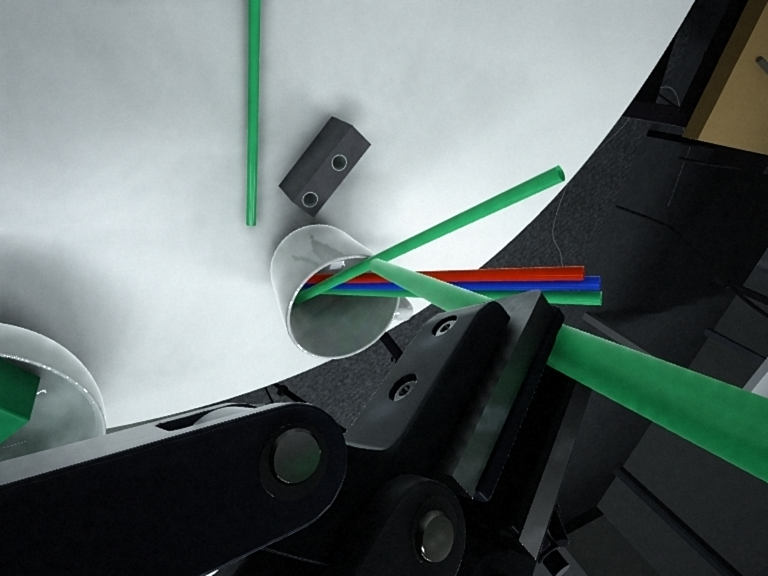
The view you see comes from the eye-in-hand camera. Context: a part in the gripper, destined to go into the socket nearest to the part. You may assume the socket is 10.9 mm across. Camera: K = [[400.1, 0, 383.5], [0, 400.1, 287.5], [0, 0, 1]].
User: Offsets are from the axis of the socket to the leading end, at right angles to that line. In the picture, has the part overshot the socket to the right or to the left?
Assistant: It has overshot to the right.
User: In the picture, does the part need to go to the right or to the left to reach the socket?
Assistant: It needs to go to the left.
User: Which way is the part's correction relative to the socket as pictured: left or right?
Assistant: Left
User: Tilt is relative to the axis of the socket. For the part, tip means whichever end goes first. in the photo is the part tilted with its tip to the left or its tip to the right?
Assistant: right
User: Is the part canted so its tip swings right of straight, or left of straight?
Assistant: Right
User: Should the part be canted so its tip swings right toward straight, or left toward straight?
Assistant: Left
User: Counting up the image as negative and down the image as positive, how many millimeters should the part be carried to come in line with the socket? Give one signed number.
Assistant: -1 mm
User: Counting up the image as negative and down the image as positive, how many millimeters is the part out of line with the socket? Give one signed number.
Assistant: +1 mm
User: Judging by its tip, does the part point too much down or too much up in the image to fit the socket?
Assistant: down
